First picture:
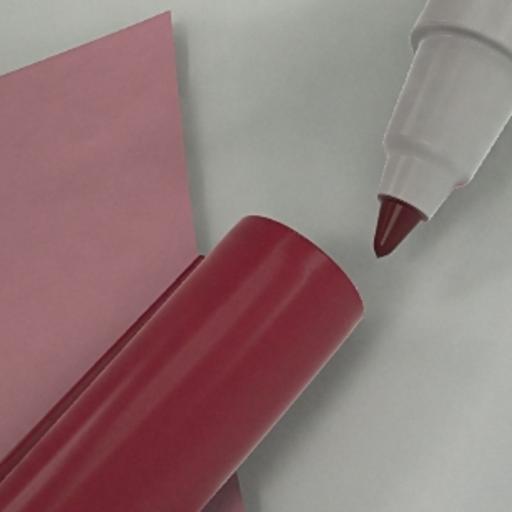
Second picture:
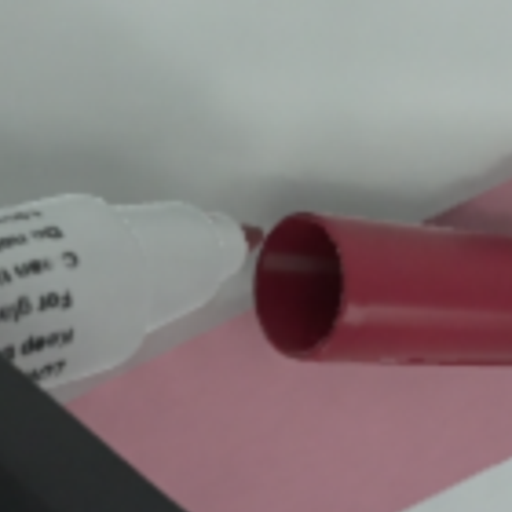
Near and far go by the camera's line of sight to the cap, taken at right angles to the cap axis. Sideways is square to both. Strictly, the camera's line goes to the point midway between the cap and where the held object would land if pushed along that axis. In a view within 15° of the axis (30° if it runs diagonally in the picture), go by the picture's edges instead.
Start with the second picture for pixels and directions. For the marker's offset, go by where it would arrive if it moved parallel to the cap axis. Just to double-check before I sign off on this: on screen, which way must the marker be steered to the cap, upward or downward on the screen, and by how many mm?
Downward, 5.1 mm
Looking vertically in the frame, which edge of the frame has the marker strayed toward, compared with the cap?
The top edge
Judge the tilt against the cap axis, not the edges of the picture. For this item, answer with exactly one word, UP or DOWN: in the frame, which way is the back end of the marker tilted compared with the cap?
DOWN
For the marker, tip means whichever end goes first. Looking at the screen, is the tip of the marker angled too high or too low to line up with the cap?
Too high
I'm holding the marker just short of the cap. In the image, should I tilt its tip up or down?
Down
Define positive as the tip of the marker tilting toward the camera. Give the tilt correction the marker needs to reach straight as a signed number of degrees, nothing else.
11
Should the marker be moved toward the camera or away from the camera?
away from the camera
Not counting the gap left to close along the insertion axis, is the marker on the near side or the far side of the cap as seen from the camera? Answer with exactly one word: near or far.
near
